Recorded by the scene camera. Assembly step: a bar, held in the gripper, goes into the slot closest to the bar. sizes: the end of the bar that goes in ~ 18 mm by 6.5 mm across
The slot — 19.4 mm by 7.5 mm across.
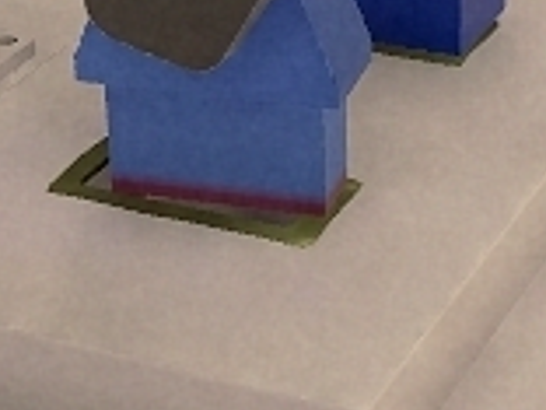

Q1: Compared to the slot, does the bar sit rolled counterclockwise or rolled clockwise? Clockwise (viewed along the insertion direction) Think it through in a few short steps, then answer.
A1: Across its leading end, its midline runs from [125, 173] to [336, 198]
Matched to the slot, that would run from [132, 167] to [331, 205]
So it's rolled about 8° counterclockwise
Final answer: Counterclockwise
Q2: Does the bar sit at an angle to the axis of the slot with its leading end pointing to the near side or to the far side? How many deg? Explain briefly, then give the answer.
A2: If it were straight, the bar would be seen about 62° from end-on
It's seen about 63° from end-on
Its top leans 63 - 62 = 1° to the far side, so its leading end points to the near side
Final answer: Near side, 1°
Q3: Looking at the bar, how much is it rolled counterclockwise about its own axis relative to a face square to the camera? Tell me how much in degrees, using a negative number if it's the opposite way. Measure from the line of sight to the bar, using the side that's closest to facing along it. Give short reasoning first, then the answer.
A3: Across its leading end, its midline runs from [125, 173] to [336, 198]
Square to the camera, that would run from [118, 191] to [341, 181]
So it's rolled about 20° clockwise
Final answer: -20
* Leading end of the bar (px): [229, 186]
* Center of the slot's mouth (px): [201, 185]
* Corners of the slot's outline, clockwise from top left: [74, 183], [119, 145], [329, 187], [290, 228]
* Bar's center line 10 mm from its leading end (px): [224, 72]
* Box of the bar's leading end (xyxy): [111, 157, 347, 216]
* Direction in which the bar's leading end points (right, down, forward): [0.02, 0.90, 0.44]
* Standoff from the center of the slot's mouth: 0.5 mm
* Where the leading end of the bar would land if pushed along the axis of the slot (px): [230, 191]
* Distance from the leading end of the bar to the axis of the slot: 2.5 mm
